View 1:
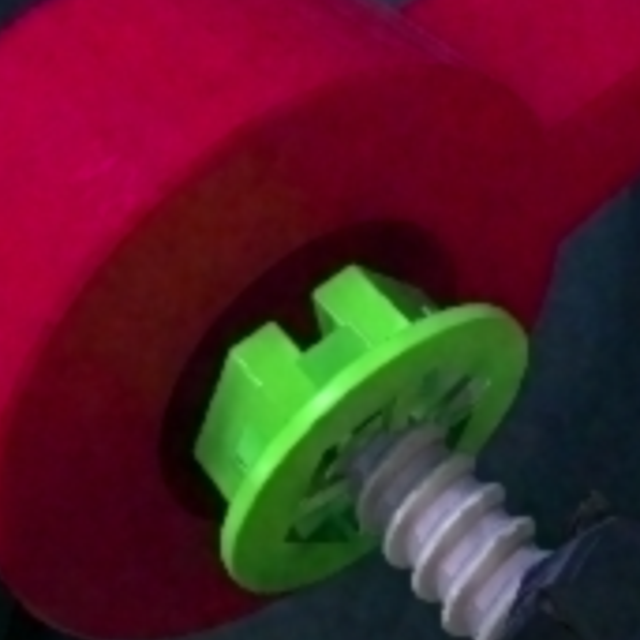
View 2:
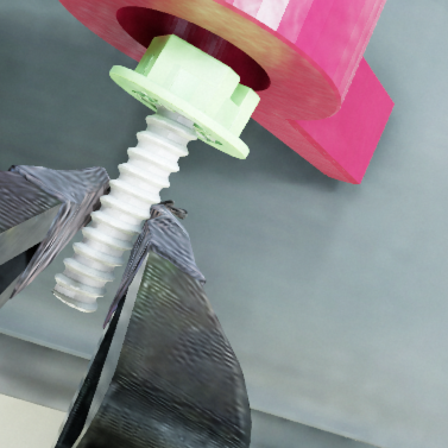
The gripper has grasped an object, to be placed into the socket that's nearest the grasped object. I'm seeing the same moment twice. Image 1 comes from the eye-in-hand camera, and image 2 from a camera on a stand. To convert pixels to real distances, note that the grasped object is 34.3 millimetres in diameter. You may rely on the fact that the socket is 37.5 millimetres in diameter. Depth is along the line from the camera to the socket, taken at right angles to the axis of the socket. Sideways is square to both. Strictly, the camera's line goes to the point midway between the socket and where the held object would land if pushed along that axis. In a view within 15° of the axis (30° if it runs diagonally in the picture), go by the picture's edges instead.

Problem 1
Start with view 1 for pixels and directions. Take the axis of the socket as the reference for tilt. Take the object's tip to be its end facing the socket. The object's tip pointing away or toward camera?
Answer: toward
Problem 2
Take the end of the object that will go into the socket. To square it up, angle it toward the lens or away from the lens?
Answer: Away from the lens
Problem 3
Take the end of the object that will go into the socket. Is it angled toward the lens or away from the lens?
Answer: Toward the lens
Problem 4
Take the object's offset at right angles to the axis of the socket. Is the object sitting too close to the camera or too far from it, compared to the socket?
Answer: Too close
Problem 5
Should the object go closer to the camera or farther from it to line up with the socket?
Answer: Farther
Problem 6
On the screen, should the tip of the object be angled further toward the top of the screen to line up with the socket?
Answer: No
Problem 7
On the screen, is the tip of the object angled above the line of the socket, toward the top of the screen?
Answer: Yes
